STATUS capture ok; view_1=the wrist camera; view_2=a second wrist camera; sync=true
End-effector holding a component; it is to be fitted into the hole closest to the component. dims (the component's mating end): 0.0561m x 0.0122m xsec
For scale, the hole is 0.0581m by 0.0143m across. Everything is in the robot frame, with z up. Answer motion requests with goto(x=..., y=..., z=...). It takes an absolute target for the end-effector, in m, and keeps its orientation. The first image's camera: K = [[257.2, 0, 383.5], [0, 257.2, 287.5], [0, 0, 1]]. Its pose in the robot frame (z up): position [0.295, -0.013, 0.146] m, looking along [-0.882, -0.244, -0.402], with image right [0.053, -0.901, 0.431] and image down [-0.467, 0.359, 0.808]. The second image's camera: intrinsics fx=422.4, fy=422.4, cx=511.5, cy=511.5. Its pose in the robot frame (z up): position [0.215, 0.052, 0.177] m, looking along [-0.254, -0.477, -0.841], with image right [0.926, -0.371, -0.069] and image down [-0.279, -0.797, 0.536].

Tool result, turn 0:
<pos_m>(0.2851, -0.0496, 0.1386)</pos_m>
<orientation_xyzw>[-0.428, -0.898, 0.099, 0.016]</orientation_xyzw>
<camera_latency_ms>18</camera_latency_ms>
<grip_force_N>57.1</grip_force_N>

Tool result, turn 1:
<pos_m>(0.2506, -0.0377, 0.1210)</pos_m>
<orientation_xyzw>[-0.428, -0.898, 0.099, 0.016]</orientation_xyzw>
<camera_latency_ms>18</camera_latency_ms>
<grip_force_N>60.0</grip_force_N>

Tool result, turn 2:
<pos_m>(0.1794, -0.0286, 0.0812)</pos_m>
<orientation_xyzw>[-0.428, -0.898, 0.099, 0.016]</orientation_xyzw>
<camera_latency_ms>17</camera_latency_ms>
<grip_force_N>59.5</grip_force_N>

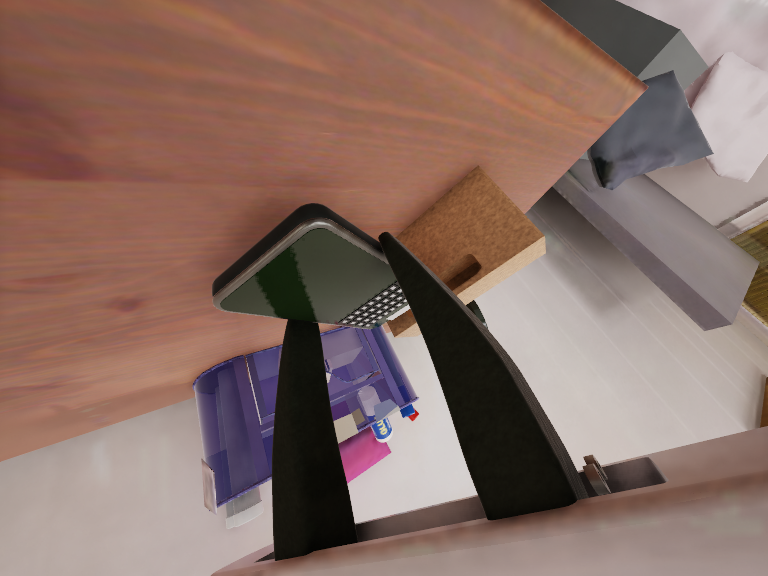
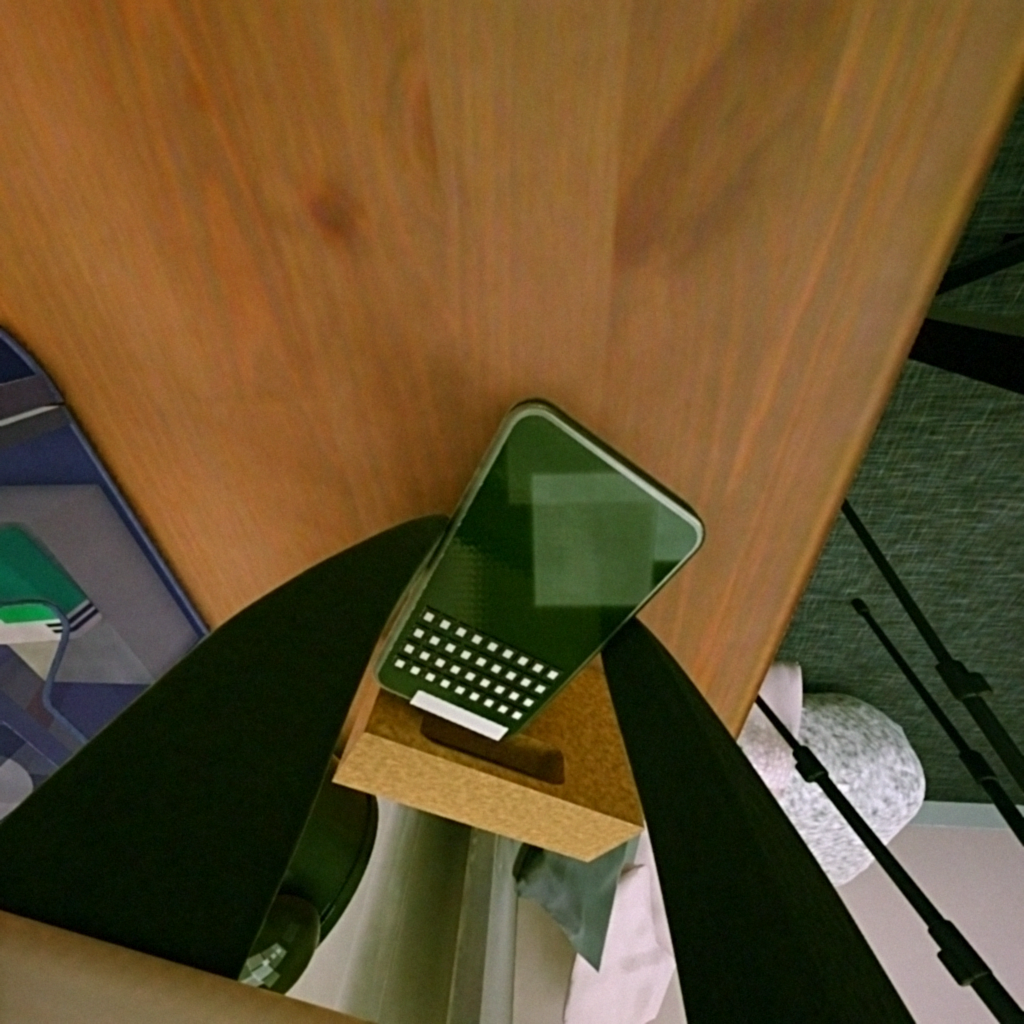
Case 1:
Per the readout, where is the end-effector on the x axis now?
0.1794 m

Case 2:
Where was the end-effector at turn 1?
(0.2506, -0.0377, 0.1210)

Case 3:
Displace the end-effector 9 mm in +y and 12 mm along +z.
goto(x=0.1794, y=-0.0196, z=0.0932)

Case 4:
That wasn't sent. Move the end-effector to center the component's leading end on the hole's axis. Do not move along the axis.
goto(x=0.1955, y=-0.0479, z=0.0830)
